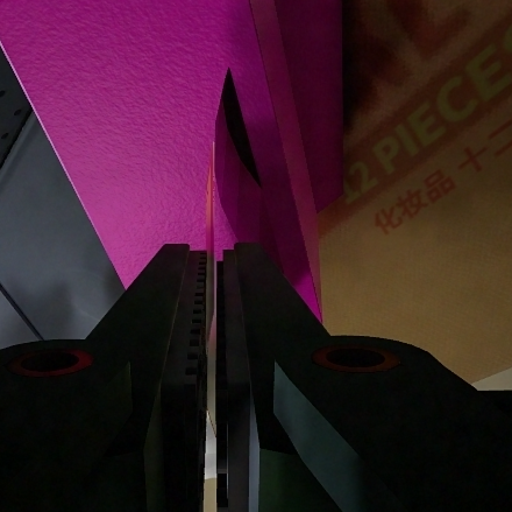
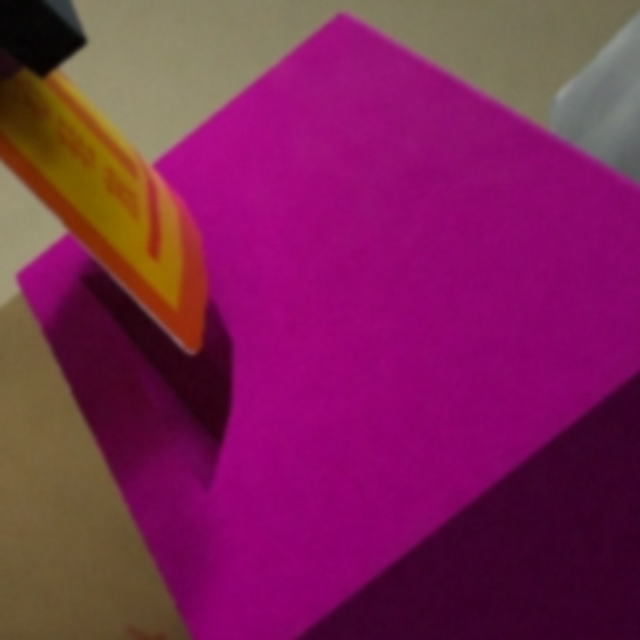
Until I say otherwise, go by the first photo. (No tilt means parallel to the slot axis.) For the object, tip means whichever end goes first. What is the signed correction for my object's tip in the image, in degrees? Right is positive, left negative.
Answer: 3°
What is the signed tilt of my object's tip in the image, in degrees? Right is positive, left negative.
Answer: -3°
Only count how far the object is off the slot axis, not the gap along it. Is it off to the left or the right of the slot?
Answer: left
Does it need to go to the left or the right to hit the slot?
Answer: right
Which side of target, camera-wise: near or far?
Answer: Far.
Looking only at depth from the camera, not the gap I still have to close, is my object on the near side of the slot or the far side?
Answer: It's on the far side.
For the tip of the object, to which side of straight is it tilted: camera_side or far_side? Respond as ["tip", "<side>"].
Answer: ["tip", "far_side"]
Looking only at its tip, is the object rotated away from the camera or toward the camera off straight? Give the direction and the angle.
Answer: Away from the camera, 4°
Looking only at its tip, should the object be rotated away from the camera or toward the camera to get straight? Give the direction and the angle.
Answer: Toward the camera, 4°
